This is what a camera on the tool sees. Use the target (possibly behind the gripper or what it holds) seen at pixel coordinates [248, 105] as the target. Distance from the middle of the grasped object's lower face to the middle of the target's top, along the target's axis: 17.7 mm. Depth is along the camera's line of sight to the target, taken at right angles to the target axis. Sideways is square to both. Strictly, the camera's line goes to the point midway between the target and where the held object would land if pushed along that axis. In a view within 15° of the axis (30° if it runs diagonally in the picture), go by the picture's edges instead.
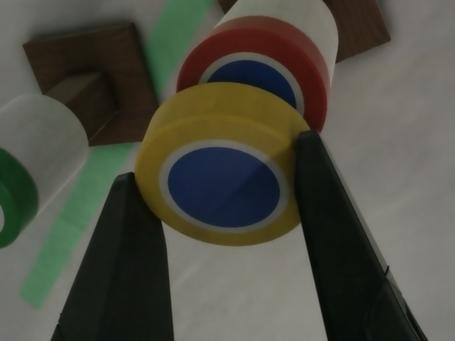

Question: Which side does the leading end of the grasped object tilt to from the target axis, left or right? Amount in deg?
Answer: 9° left

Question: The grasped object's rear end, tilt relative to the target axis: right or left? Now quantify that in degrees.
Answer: 9° right

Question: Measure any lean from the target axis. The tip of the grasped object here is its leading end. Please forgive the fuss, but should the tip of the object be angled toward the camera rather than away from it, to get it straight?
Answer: No

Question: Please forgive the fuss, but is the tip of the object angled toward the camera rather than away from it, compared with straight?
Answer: Yes

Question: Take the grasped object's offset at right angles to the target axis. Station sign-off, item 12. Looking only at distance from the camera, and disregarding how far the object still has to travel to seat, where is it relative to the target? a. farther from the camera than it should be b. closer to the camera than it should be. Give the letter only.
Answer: a

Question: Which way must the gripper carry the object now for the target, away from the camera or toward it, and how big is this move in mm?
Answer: Toward the camera, 4.1 mm.

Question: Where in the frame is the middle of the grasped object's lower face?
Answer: (230, 151)

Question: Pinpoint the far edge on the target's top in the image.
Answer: (221, 164)

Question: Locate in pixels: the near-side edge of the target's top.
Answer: (281, 37)

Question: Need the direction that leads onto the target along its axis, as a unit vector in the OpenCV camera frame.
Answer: [0.23, -0.51, 0.83]

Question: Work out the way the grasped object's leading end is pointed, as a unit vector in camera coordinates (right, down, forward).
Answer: [0.13, -0.68, 0.72]

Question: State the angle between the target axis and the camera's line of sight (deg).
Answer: 27

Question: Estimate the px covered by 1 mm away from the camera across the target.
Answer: 3.4

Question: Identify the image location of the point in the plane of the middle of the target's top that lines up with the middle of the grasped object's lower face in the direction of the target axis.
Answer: (245, 119)

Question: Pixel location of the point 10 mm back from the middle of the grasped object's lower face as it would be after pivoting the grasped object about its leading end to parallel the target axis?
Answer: (220, 173)

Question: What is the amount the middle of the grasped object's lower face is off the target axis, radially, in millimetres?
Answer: 4.2

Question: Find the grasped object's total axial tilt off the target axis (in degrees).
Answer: 12
